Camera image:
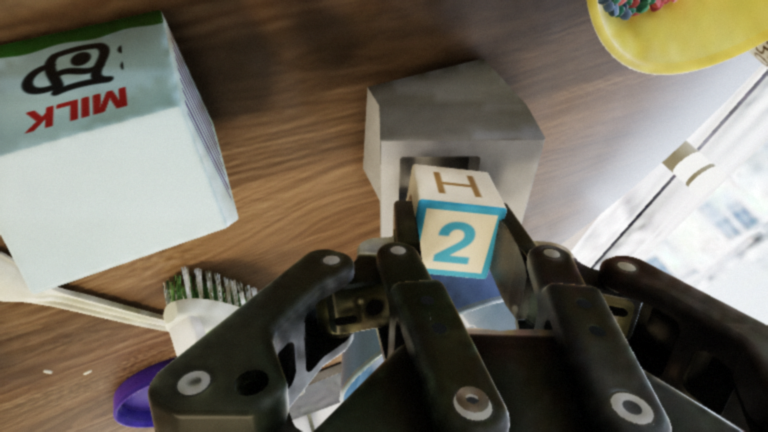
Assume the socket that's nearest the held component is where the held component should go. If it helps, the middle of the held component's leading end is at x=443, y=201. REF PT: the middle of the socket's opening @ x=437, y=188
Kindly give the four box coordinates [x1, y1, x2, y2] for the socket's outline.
[398, 156, 480, 218]
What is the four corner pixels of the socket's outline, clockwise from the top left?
x=400, y=156, x=480, y=156, x=470, y=217, x=398, y=218
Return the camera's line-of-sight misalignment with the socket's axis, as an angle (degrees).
38 degrees
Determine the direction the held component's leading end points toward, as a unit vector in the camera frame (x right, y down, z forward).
[-0.02, -0.50, 0.86]
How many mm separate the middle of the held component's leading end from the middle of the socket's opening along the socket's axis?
9 mm
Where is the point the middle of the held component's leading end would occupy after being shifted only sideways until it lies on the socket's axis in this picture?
x=439, y=202
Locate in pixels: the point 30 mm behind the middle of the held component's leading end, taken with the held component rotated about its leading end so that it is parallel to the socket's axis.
x=453, y=254
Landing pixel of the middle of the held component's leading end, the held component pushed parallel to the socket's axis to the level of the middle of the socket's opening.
x=440, y=187
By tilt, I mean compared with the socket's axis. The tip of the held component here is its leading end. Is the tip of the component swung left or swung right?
It's swung left.
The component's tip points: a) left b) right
a
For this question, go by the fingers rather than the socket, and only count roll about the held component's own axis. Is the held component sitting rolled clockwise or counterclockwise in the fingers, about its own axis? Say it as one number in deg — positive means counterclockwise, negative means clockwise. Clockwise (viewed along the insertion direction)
-5
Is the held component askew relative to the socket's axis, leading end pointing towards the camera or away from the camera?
Away
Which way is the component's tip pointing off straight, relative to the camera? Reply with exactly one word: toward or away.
away
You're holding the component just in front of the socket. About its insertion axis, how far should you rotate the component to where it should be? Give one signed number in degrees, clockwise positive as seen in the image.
-7°
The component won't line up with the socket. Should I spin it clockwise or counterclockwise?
Spin it 7° counterclockwise.
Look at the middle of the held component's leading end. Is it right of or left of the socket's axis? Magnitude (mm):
Right, 2 mm
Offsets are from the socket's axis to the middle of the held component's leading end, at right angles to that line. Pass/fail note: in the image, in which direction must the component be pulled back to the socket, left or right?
Left
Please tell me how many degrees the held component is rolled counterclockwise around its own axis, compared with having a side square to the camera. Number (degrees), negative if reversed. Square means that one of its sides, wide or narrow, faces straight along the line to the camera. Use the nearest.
-25
